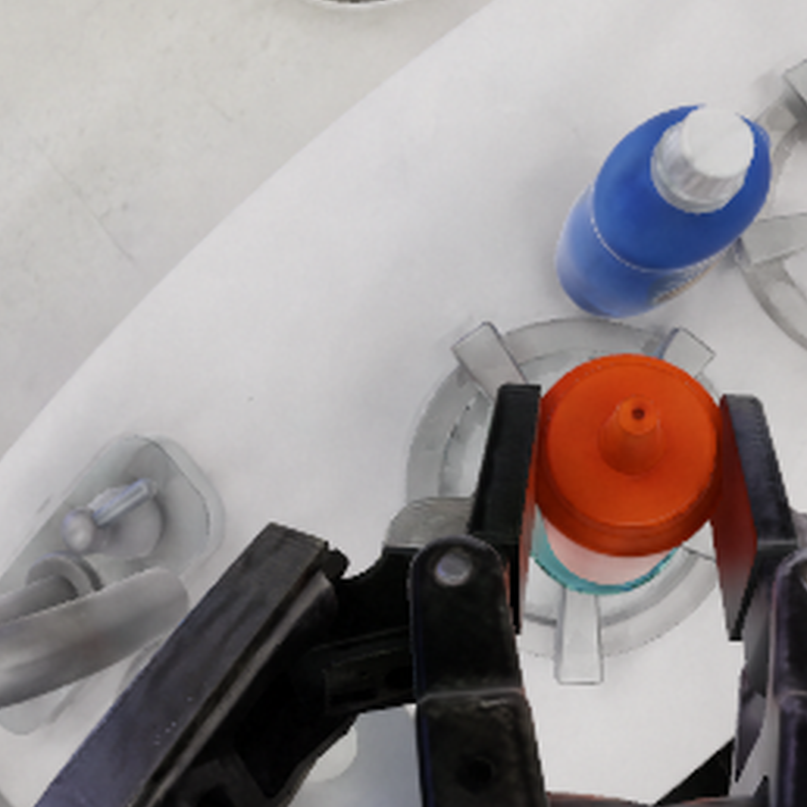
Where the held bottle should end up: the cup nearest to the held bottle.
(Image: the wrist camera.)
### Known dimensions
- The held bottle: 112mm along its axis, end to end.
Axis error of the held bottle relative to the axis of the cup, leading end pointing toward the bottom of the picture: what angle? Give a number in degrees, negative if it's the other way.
15
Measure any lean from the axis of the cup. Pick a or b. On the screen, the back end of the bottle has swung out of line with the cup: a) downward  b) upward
b
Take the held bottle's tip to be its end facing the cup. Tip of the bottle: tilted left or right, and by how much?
Right by 5°
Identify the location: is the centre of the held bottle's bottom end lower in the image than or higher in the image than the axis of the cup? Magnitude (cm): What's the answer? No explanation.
0.02 cm lower
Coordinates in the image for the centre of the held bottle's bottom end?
(609,520)
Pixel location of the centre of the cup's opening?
(604,513)
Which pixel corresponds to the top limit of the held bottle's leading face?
(609,457)
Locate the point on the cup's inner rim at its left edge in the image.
(523,514)
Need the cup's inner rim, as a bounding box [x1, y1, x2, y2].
[524, 434, 682, 592]
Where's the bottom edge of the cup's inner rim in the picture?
(603,592)
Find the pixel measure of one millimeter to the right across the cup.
3.4
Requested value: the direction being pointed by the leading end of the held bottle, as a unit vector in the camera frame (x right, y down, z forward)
[0.00, 0.22, 0.98]
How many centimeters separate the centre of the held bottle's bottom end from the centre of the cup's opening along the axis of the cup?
Unclear when looking along the axis: about 0.90 to 3.30 cm. A look from the side would settle it.
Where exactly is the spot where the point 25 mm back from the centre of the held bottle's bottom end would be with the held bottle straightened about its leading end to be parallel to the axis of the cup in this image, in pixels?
(622,533)
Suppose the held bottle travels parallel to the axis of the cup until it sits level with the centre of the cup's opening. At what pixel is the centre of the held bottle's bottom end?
(603,514)
